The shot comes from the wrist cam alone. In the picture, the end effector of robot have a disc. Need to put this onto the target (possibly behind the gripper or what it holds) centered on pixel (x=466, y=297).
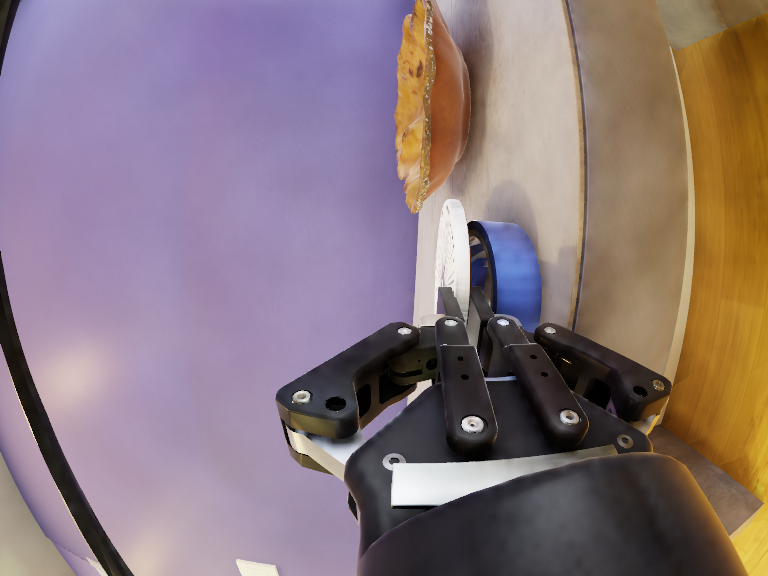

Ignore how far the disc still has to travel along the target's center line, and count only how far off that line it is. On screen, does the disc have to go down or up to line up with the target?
Down

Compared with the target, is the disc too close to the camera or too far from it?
Too far

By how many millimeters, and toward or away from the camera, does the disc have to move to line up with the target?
3.9 mm toward the camera.

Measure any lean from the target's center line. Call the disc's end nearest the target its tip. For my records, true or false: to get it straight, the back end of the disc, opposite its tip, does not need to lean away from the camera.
True

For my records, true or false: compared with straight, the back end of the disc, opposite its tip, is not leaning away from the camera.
False
